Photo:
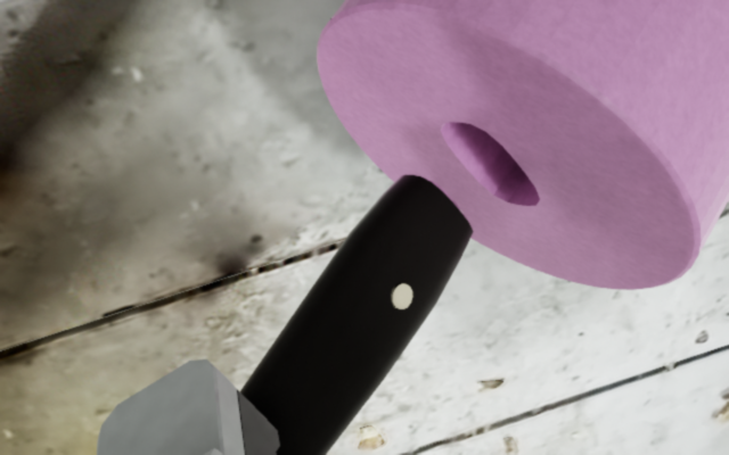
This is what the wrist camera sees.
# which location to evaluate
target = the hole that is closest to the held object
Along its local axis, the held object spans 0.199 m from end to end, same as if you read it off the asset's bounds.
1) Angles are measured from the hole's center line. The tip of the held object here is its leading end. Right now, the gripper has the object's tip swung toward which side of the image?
Right
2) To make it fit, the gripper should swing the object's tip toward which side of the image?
Left
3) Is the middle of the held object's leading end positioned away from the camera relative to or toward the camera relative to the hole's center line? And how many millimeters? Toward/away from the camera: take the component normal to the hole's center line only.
1.7 mm away
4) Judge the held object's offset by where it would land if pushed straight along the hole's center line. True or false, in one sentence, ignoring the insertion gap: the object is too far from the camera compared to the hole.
True, it is too far from the camera.
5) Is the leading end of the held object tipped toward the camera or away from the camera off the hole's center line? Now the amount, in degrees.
5 degrees away
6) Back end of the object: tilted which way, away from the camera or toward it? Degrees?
Toward the camera, 5°
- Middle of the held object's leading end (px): [444, 201]
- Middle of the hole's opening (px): [490, 165]
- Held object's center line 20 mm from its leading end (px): [375, 292]
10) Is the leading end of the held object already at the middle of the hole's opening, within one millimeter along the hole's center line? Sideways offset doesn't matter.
No
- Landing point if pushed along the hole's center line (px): [472, 159]
